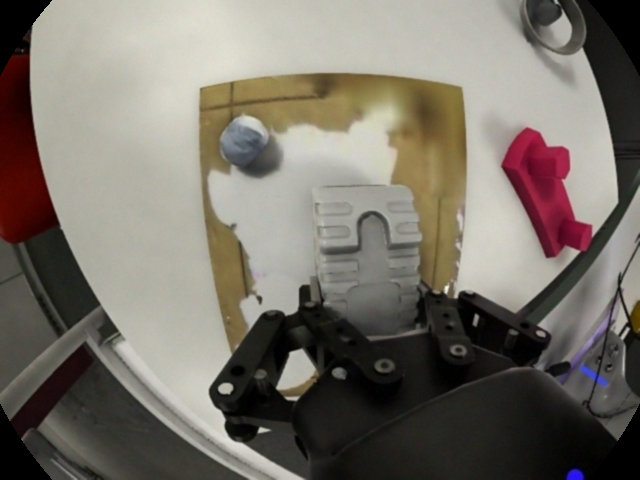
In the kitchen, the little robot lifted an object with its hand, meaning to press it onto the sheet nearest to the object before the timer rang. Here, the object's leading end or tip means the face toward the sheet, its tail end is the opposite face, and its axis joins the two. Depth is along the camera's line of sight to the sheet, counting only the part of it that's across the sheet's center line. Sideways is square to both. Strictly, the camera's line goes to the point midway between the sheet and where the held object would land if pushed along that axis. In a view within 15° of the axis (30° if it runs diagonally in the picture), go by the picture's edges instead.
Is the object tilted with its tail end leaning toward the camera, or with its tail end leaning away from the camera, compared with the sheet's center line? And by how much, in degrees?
0°
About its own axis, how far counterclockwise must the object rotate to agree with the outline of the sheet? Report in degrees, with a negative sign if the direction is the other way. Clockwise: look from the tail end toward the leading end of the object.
-1
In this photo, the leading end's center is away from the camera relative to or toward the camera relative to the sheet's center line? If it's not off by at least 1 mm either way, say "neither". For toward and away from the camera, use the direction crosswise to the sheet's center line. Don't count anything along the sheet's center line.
Away
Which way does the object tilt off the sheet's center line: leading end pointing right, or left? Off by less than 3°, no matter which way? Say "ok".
ok
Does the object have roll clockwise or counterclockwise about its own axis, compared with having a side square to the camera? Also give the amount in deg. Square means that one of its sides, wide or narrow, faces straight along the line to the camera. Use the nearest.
23° clockwise
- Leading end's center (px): (353, 281)
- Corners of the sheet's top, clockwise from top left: (198, 83), (462, 86), (434, 378), (244, 396)
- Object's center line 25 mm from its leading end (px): (360, 296)
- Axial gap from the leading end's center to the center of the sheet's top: 10 mm
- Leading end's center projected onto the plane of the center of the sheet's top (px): (351, 276)
